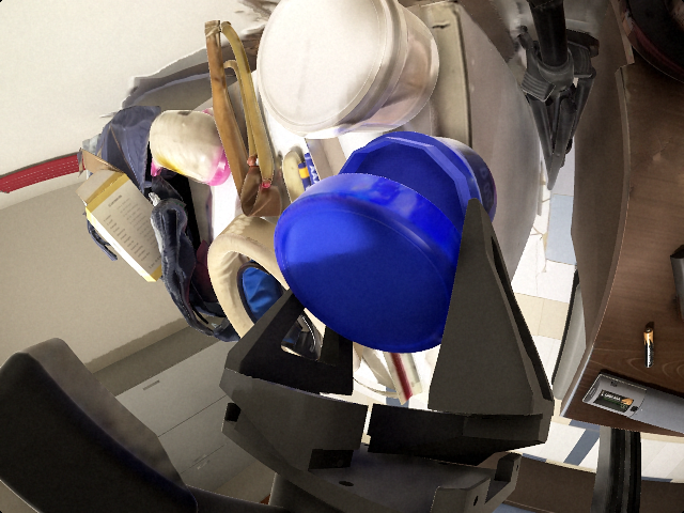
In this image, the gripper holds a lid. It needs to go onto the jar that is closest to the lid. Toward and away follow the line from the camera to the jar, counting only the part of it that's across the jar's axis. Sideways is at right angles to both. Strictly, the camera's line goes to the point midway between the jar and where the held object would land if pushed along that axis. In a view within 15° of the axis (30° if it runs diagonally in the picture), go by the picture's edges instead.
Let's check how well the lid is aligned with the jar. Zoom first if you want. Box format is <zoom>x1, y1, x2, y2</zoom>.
<zoom>280, 70, 670, 460</zoom>
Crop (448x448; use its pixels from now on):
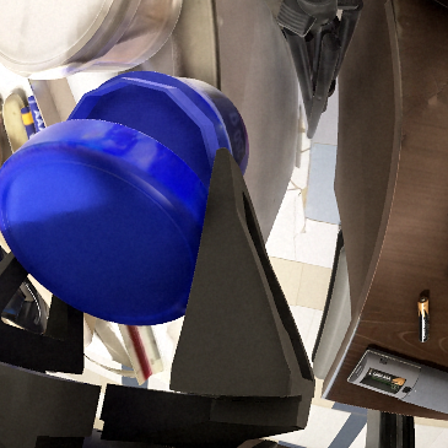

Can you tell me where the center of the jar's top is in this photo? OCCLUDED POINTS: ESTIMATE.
[127, 170]

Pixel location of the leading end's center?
[108, 224]

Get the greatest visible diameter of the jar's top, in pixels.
179

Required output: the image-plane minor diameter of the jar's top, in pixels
150

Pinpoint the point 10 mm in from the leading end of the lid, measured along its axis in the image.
[95, 244]

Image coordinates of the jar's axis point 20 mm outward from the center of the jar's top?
[97, 183]

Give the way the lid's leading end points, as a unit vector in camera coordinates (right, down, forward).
[0.47, -0.61, 0.64]

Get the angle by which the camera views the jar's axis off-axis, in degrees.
33

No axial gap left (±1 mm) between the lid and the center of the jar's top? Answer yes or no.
no

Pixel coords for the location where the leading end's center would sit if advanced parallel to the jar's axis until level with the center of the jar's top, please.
[138, 205]

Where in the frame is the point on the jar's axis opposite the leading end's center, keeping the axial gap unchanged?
[94, 184]

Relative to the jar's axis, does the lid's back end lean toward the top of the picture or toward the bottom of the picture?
down

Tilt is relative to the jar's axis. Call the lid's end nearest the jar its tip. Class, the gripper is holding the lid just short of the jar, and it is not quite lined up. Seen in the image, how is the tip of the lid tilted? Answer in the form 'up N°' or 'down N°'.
up 20°

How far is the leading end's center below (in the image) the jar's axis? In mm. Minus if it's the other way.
13.7

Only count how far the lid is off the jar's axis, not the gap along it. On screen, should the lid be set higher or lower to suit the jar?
higher
